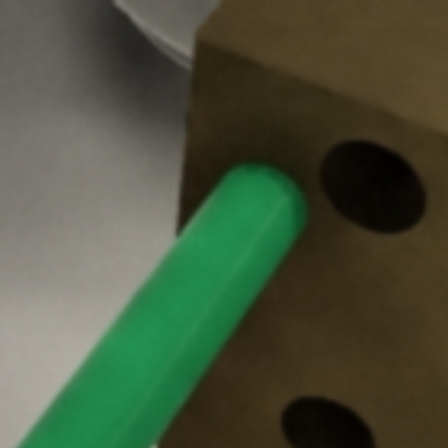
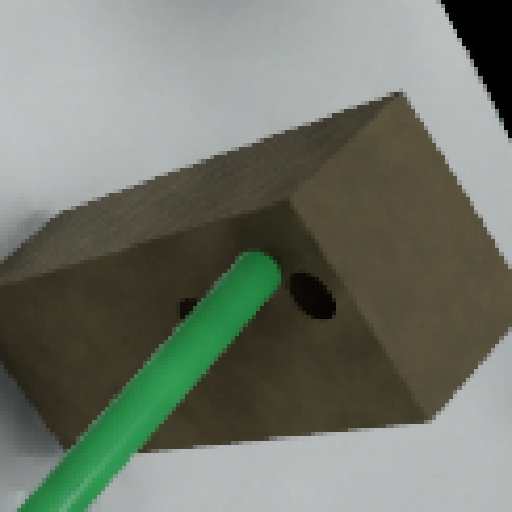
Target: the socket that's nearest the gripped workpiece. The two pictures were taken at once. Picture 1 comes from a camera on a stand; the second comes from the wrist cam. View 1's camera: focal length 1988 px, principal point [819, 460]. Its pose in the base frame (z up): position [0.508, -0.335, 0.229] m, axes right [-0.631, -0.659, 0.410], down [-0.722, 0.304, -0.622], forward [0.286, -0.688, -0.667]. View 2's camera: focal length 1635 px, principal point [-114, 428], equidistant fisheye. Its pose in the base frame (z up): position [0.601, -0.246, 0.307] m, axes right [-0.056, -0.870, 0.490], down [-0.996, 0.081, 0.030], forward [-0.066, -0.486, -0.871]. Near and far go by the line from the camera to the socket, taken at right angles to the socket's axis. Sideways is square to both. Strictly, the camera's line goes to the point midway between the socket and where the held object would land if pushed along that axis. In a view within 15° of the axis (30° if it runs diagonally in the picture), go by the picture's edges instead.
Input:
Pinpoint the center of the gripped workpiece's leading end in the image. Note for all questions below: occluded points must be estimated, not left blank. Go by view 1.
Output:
[263, 203]

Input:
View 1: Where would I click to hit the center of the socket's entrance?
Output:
[372, 187]

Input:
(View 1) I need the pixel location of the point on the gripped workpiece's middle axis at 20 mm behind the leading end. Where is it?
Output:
[175, 327]

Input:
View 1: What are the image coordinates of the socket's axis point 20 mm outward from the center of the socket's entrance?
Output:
[282, 322]

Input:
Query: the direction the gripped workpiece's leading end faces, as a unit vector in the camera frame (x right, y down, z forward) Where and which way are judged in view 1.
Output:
[0.13, -0.60, 0.79]

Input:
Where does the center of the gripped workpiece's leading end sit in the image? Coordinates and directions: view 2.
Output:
[260, 269]

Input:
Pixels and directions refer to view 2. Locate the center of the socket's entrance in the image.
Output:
[311, 296]

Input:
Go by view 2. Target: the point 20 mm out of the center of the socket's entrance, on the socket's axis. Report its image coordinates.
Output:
[240, 368]

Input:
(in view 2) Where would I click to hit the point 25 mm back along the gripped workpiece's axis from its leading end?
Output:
[181, 363]

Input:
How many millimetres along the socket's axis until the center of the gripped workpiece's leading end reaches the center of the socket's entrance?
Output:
3.4 mm

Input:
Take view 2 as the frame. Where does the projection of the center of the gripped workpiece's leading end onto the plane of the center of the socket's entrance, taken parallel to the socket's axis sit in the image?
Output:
[272, 258]

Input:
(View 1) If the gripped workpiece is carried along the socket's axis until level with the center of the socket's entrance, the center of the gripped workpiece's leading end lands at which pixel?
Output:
[278, 182]

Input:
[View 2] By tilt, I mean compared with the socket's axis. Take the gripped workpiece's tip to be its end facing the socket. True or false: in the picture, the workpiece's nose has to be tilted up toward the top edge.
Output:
False

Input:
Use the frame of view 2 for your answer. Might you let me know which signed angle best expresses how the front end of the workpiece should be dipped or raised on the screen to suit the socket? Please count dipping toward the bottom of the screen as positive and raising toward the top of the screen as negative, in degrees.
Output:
+4°

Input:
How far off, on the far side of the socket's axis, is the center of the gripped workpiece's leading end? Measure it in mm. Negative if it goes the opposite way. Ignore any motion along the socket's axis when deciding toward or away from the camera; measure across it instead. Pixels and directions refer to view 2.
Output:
+0.3

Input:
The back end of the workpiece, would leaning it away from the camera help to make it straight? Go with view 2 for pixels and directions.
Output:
Yes

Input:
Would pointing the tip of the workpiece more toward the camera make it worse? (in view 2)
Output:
No
